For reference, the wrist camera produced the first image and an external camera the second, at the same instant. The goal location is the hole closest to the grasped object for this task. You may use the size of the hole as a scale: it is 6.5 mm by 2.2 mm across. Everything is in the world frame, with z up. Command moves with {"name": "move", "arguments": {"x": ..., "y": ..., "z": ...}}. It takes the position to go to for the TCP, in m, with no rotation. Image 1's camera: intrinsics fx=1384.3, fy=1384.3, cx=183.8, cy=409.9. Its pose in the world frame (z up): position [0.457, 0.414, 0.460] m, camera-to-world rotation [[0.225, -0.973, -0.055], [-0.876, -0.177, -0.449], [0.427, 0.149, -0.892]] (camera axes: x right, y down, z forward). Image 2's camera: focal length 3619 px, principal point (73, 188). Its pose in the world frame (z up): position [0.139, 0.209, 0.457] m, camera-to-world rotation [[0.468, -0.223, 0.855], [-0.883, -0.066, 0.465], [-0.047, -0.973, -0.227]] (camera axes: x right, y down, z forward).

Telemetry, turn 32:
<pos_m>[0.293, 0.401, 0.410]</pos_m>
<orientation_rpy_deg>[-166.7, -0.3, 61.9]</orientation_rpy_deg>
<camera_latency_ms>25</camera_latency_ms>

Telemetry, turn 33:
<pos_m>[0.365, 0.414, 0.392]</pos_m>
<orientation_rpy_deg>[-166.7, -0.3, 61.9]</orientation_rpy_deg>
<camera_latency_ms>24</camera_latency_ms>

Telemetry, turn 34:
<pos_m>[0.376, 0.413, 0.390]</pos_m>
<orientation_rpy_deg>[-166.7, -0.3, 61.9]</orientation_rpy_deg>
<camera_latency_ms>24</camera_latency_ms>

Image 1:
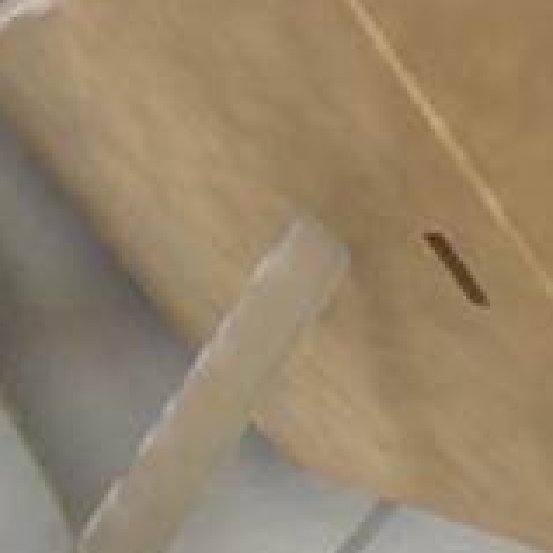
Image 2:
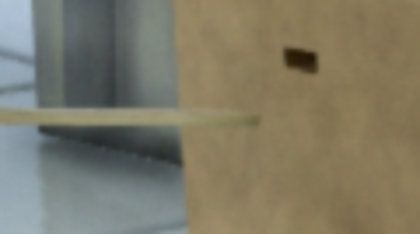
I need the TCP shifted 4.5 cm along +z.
{"name": "move", "arguments": {"x": 0.376, "y": 0.413, "z": 0.435}}
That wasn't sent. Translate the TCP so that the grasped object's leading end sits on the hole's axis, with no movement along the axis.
{"name": "move", "arguments": {"x": 0.373, "y": 0.408, "z": 0.397}}
